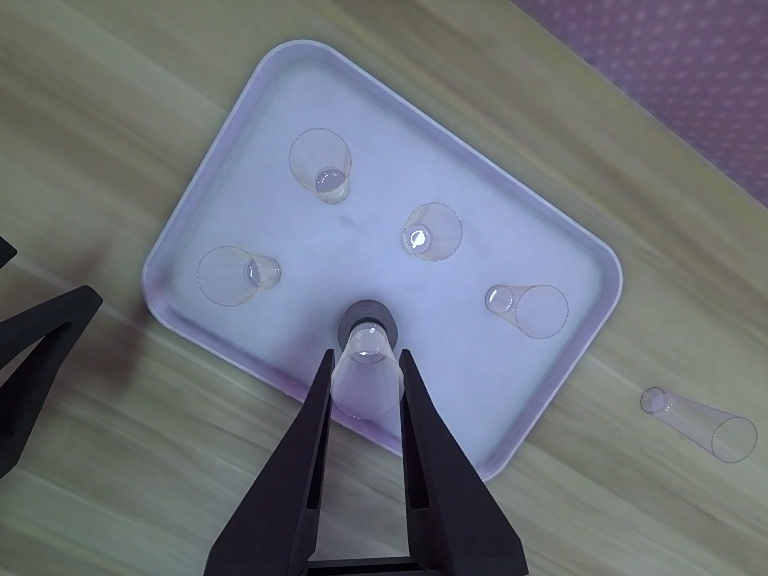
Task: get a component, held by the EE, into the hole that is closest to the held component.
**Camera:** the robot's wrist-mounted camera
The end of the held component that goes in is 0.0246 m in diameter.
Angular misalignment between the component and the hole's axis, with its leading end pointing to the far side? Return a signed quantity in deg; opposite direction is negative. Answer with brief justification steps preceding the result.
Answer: If it were straight, the component would be seen about 16° from end-on
It's seen about 22° from end-on
Its rear end leans 22 - 16 = 6° to the far side, so its leading end points to the near side
Answer: -6

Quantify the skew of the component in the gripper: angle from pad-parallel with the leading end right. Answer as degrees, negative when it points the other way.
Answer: 2

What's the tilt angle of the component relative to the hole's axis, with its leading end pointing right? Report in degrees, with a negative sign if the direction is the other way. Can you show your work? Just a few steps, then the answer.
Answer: Leading end at (368, 339)
50 mm back along its center line: (367, 380)
If it were straight, that would be at (369, 370)
The difference has a component of 2.2 px left
At about 2.2 px/mm, that's 2.2 / 2.2 = 1.0 mm
Its rear end leans asin(1.0 / 50) = 1° that way, so its leading end points right
Answer: 1
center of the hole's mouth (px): (368, 335)
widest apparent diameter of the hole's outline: 38 px
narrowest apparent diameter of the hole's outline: 37 px
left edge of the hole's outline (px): (349, 335)
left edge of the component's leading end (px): (349, 339)
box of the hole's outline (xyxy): [349, 316, 386, 353]
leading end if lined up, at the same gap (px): (368, 340)
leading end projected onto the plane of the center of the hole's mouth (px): (368, 334)
